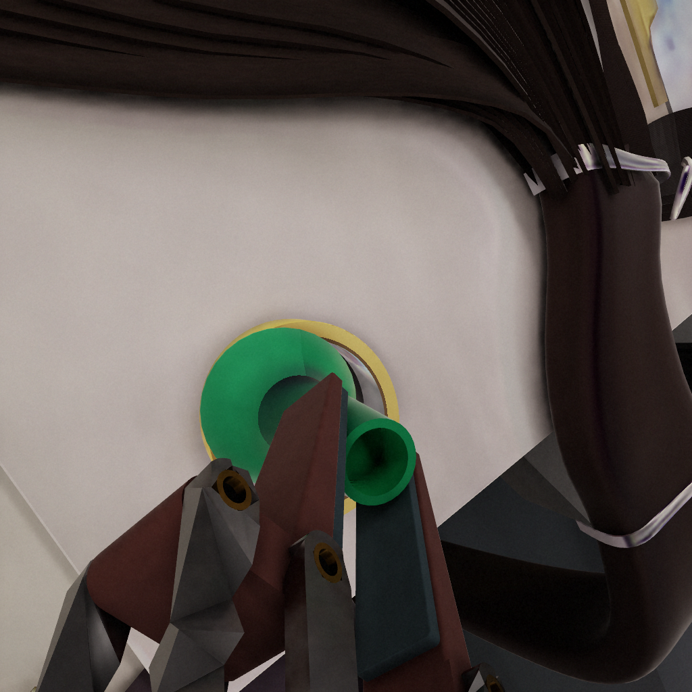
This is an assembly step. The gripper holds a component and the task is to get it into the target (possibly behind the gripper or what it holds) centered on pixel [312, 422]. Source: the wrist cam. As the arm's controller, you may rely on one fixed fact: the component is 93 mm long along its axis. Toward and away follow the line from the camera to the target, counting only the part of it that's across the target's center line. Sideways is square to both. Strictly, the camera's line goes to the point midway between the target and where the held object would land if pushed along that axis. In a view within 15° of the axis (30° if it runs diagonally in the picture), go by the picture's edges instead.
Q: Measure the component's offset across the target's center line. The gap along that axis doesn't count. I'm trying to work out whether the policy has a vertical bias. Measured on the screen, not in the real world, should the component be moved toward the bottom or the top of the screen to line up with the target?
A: Bottom
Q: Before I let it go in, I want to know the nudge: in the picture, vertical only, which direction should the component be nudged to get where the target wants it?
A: Down
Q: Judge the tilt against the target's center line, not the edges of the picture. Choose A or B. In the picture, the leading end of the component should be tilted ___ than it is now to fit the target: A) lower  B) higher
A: A
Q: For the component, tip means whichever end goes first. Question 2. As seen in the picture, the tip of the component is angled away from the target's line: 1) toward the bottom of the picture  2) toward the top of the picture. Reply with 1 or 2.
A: 2
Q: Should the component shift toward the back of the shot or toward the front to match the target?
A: Toward the back
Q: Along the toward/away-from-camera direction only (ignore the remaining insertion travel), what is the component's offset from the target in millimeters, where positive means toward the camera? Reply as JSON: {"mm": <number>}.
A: {"mm": 18.3}
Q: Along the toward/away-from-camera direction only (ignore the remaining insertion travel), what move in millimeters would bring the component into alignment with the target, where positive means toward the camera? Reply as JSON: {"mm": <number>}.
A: {"mm": -18.3}
